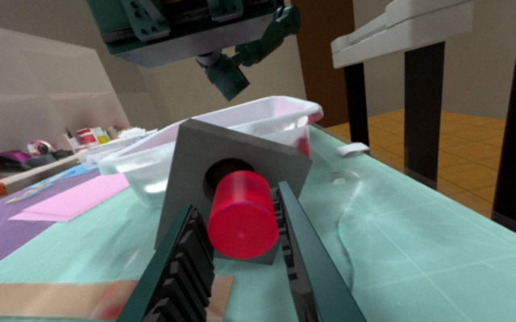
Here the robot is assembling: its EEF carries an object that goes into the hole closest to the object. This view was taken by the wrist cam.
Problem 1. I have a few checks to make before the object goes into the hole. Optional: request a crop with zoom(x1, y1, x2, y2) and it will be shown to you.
zoom(180, 140, 330, 290)
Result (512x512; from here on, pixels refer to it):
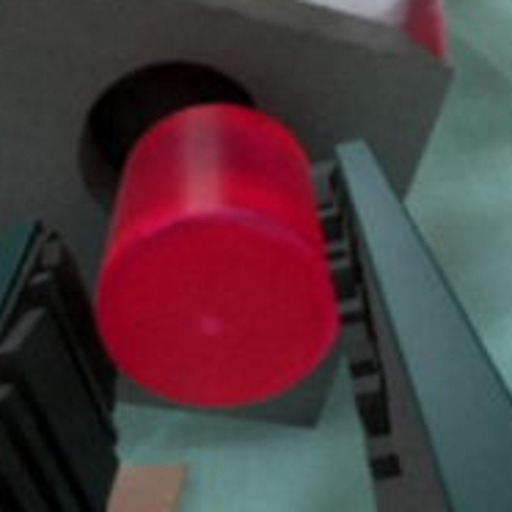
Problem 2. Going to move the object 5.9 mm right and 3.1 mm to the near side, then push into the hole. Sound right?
No. That move goes the wrong way. Tilt the object's back end 5 deg right and 5 deg to the near side, pivoting on its leading end. Shift the object 5.9 mm left and 3.1 mm to the near side. Then push it straight in.
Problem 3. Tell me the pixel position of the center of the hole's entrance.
[174, 152]
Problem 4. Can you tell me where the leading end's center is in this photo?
[216, 187]
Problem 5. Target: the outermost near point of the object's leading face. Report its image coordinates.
[207, 102]
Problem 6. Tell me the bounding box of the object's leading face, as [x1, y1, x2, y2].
[122, 103, 309, 262]
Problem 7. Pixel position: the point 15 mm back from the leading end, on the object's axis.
[216, 248]
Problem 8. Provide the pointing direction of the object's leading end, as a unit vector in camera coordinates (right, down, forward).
[-0.07, -0.39, 0.92]
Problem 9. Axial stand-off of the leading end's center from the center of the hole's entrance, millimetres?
8.1 mm
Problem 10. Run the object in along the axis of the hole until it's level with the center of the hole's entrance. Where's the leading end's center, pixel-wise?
[212, 164]
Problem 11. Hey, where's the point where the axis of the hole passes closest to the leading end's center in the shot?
[175, 174]
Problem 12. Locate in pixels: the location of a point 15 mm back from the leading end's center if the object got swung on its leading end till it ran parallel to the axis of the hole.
[225, 239]
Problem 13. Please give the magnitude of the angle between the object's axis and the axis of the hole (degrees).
7
